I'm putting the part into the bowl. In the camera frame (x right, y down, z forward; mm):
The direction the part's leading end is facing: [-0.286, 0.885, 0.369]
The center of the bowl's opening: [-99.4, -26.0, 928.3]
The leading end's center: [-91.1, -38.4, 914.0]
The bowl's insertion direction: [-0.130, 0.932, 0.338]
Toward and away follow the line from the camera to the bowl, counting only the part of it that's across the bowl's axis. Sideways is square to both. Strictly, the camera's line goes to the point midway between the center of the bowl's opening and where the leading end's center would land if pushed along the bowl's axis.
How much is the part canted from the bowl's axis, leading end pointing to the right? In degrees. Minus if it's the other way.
-9

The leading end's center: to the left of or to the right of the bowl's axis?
right

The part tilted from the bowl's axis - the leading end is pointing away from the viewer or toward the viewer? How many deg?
3 degrees away

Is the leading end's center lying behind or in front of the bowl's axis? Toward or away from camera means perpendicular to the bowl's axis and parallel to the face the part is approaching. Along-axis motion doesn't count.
in front
